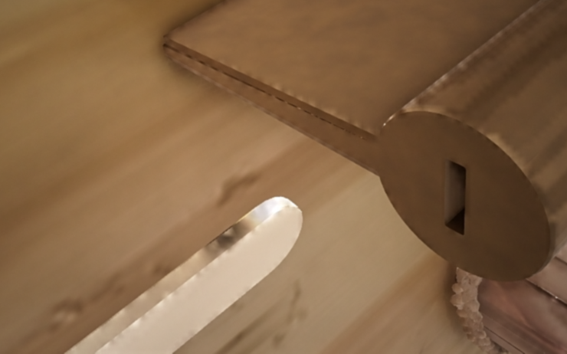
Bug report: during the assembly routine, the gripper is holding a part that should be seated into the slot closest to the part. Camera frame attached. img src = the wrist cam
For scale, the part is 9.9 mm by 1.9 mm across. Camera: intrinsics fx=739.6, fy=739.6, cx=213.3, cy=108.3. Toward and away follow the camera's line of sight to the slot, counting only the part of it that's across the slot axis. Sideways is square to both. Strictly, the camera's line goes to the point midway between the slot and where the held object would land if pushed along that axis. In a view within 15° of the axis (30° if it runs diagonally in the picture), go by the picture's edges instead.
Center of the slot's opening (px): [454, 198]
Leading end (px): [297, 214]
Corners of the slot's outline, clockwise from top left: [445, 157], [466, 167], [464, 236], [444, 225]
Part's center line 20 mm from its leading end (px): [144, 334]
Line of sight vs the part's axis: 64 deg
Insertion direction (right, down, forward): [0.75, -0.49, 0.44]
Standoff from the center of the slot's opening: 17.6 mm
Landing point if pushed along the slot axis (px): [403, 128]
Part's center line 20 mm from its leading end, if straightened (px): [146, 335]
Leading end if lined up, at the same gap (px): [352, 291]
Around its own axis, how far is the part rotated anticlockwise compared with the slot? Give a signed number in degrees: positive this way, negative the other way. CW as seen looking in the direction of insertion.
-10
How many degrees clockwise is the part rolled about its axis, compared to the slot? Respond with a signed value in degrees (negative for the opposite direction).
10
